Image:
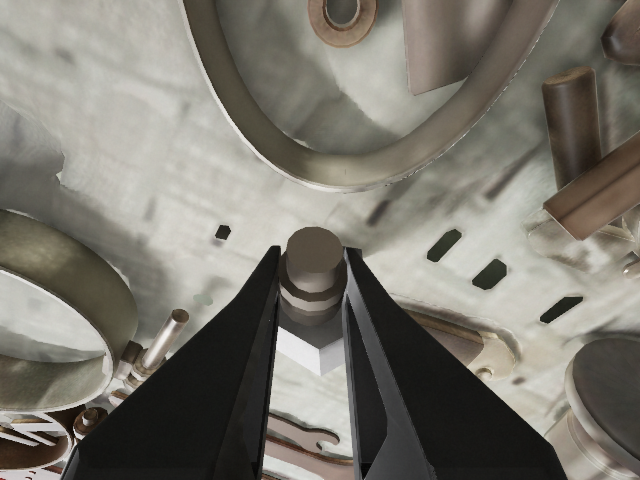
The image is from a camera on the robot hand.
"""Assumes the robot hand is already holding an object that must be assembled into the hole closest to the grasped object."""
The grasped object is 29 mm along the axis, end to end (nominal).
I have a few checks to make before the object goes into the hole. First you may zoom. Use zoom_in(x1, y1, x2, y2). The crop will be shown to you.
zoom_in(210, 180, 400, 370)
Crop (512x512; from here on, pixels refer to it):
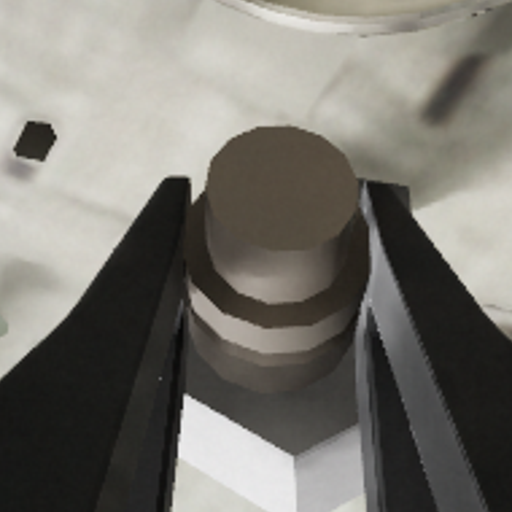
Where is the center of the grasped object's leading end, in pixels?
[271, 312]
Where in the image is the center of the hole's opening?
[298, 313]
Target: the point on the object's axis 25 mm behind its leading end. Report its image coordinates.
[282, 205]
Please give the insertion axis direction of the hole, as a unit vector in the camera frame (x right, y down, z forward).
[0.02, 0.66, 0.75]
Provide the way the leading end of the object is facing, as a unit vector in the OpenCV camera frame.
[-0.07, 0.59, 0.81]
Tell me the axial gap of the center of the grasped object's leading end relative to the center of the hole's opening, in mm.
4.0 mm
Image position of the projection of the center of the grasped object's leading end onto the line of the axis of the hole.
[297, 296]
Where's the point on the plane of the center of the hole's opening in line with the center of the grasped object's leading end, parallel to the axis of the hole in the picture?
[272, 329]
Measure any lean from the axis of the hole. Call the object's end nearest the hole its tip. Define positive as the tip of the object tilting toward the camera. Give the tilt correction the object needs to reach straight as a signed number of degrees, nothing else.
6
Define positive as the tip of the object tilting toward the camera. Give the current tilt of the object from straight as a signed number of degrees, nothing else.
-6
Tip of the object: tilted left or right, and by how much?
Left by 5°
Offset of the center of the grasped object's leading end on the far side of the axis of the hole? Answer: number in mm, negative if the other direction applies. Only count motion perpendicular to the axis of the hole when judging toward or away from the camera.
-2.2
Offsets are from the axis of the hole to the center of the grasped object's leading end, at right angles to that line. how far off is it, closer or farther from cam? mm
closer, 2.2 mm
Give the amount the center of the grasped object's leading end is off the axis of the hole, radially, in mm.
4.1 mm
